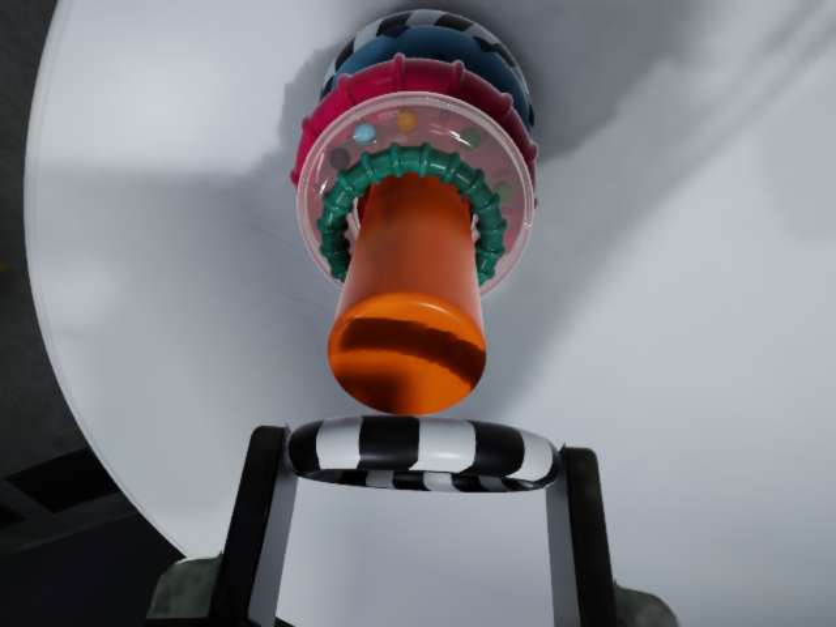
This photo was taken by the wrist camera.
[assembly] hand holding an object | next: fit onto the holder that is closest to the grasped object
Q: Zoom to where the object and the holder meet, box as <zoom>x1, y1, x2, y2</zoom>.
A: <zoom>260, 227, 660, 627</zoom>
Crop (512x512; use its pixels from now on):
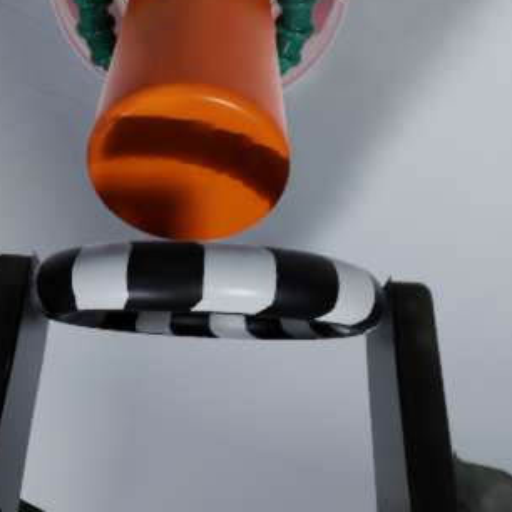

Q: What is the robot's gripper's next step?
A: Tilt the object's back end 33° closer to the camera, pivoting on its leading end. Move the object 5.1 mm left and 3.2 mm closer to the camera. Then push it straight on.

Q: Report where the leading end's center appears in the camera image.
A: (209, 267)

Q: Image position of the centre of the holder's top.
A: (187, 176)

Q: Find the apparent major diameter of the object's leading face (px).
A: 331

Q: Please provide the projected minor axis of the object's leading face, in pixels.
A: 54

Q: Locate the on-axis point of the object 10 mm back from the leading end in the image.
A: (206, 326)

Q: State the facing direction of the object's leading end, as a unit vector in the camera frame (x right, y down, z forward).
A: [0.06, -0.93, 0.35]

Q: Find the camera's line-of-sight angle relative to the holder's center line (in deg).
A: 41

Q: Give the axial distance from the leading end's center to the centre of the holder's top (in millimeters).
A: 20.4

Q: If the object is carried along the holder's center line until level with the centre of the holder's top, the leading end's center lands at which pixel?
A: (212, 189)

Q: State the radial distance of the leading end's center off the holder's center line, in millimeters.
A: 6.0
